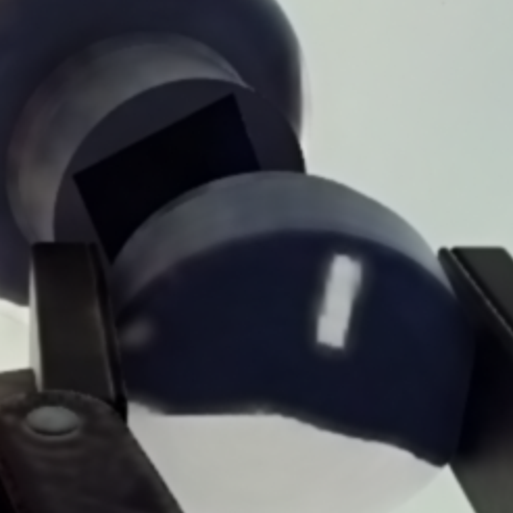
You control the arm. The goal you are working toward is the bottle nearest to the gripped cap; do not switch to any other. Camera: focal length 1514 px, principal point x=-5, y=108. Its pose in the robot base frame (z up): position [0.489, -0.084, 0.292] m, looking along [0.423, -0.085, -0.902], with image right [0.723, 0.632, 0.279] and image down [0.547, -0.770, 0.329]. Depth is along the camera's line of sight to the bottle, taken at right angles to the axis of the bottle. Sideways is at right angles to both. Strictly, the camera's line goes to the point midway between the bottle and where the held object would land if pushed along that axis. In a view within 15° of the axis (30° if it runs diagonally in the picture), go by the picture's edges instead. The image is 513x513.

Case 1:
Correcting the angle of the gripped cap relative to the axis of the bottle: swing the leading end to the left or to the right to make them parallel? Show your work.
Leading end at x=262, y=313
10 mm back along its center line: x=276, y=366
If it were straight, that would be at x=303, y=356
The difference has a component of 26.3 px to the left
At about 9.45 px/mm, that's 26.3 / 9.45 = 2.8 mm
Its back end leans asin(2.8 / 10) = 16° that way, so its leading end points to the right
Answer: left
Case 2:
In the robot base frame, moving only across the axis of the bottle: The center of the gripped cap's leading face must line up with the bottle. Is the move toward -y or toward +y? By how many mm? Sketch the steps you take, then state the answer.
Move to the right ≈ 2.0 mm, along [0.11, 0.99, 0.00]
Move away from the viewer ≈ -9.3 mm, along [0.99, -0.11, 0.00]
y: 2.0 × 0.99 + -9.3 × -0.11 = 3.0 mm
Answer: 3.0 mm +y
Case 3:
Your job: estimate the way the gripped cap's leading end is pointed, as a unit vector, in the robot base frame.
[0.15, 0.26, -0.95]
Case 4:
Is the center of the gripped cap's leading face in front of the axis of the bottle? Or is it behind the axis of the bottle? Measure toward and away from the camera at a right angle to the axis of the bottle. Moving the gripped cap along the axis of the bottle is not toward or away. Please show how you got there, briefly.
Leading end at x=262, y=313, bottle at x=182, y=207
Gap along the axis ≈ 12.4 mm
Pushed straight on, it lands at x=216, y=266
Its miss has a component of 66.2 px away from the viewer
Scale that way ≈ 7.09 px/mm
Offset = 66.2 / 7.09 = 9.3 mm
Answer: behind
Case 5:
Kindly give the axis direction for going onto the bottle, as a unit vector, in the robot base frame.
[0.00, 0.00, -1.00]
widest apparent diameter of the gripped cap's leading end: 326 px
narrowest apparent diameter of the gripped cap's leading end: 268 px
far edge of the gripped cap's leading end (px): x=354, y=413
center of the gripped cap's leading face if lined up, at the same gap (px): x=227, y=251
